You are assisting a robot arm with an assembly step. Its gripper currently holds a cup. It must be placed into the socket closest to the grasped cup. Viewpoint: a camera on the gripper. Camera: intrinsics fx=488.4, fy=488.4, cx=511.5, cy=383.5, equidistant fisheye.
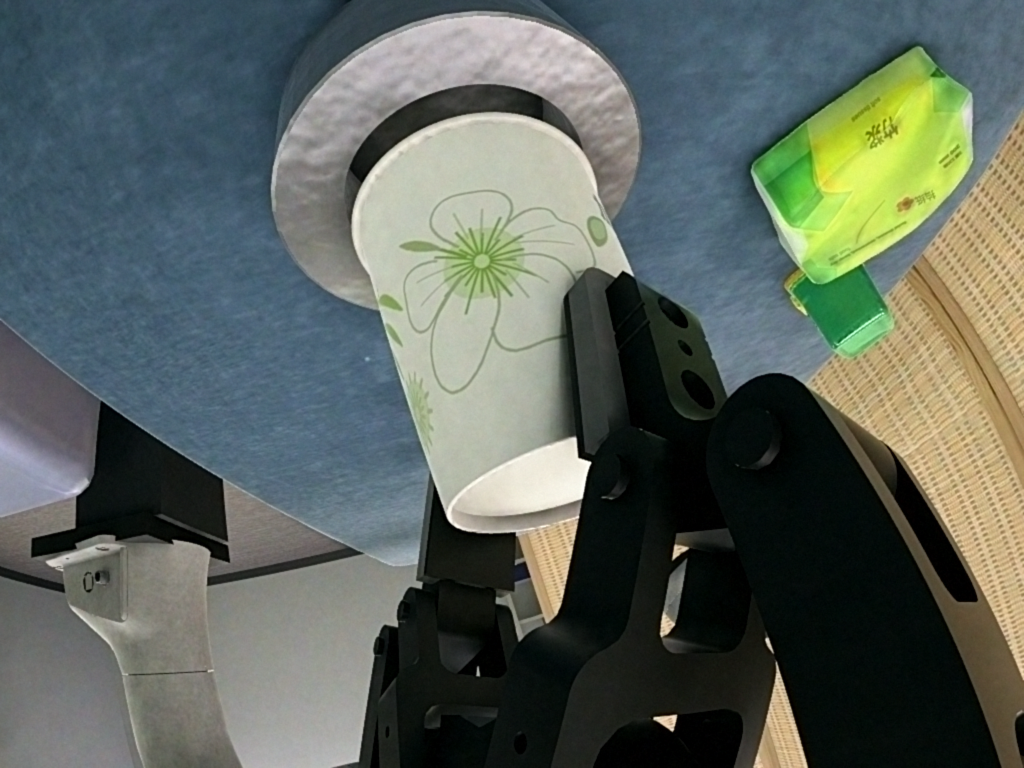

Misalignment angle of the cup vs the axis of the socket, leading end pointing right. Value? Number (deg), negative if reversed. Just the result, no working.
1
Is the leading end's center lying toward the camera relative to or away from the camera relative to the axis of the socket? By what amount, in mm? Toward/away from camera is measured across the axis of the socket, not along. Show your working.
Leading end at (476, 223), socket at (468, 195)
Gap along the axis ≈ 9.4 mm
Pushed straight in, it lands at (469, 204)
Its miss has a component of 9.3 px away from the camera
Scale that way ≈ 2.36 px/mm
Offset = 9.3 / 2.36 = 3.9 mm
Answer: 3.9 mm away
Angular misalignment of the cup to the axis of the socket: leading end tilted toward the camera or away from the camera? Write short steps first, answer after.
Leading end at (476, 223)
50 mm back along its center line: (523, 353)
If it were straight, that would be at (528, 359)
The difference has a component of 7.1 px toward the camera
At about 2.01 px/mm, that's 7.1 / 2.01 = 3.5 mm
Its rear end leans asin(3.5 / 50) = 4° that way, so its leading end points away from the camera
Answer: Away
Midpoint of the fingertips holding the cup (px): (535, 399)
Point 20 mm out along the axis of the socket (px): (484, 238)
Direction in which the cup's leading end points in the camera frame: [-0.27, -0.82, 0.51]
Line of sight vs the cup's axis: 40 degrees
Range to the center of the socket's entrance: 15.4 cm
